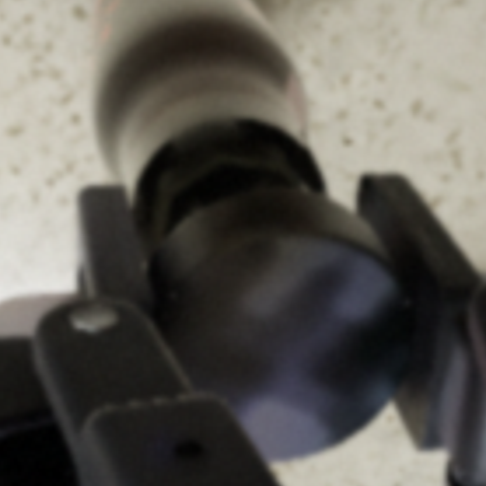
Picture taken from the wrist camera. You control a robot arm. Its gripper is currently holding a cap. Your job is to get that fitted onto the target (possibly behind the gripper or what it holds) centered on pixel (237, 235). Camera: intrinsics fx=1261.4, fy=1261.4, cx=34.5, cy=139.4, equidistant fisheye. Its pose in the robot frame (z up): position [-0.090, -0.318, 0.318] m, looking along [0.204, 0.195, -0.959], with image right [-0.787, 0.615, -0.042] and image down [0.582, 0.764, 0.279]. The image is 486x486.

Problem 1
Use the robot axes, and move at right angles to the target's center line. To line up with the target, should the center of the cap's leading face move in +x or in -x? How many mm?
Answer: +x, 2.7 mm

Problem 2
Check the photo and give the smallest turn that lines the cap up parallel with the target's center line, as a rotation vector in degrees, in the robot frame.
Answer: [9, -2, 0]

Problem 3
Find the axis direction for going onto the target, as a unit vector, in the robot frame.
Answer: [0.00, 0.00, -1.00]

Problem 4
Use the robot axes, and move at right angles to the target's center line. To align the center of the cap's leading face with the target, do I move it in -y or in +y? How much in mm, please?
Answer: +y, 5.5 mm

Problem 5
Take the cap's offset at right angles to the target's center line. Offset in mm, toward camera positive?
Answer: 6.1 mm

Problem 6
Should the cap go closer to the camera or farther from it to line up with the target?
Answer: Farther

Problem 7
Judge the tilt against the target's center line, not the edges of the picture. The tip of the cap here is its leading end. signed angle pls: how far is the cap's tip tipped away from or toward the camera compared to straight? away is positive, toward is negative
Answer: -9°

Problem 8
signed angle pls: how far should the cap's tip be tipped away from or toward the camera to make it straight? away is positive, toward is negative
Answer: +9°

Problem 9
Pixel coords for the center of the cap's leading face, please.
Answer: [264, 302]

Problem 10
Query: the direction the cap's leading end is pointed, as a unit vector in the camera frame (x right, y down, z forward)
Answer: [-0.03, -0.40, 0.91]

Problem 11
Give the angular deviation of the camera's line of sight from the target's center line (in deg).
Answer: 22°

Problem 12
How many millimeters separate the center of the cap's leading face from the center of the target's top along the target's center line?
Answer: 39.8 mm

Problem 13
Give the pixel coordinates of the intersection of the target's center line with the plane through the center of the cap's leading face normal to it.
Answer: [271, 346]

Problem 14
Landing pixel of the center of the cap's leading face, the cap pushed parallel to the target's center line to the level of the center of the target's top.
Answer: [230, 198]

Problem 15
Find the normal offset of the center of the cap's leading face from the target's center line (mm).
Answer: 6.1 mm
